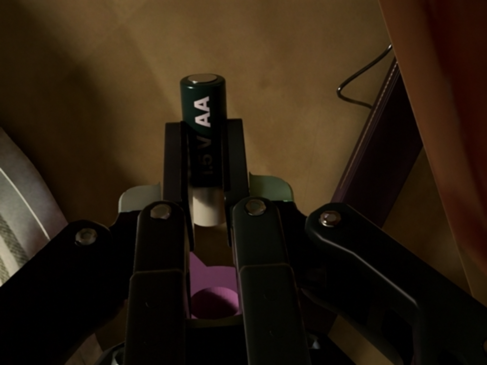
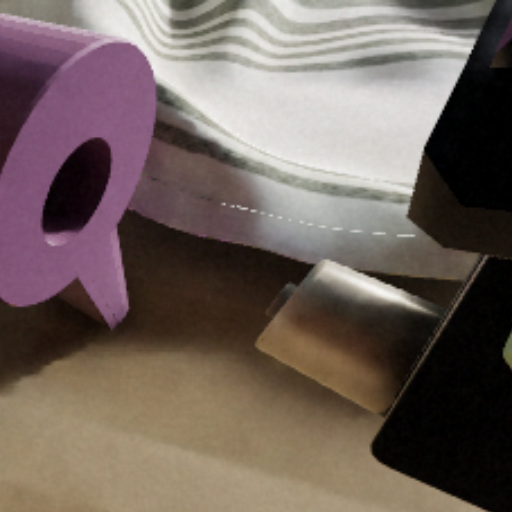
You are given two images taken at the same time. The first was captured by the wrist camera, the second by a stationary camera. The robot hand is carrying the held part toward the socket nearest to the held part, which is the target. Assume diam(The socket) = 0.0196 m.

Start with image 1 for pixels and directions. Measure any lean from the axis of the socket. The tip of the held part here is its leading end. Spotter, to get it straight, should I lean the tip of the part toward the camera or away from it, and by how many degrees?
Away from the camera, 2°

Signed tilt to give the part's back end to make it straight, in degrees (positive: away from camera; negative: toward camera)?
-2°

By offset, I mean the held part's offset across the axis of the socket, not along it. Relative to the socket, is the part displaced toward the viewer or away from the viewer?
Away from the viewer

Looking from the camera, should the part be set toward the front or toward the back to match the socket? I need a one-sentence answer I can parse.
It should be set toward the front.

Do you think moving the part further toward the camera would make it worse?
No
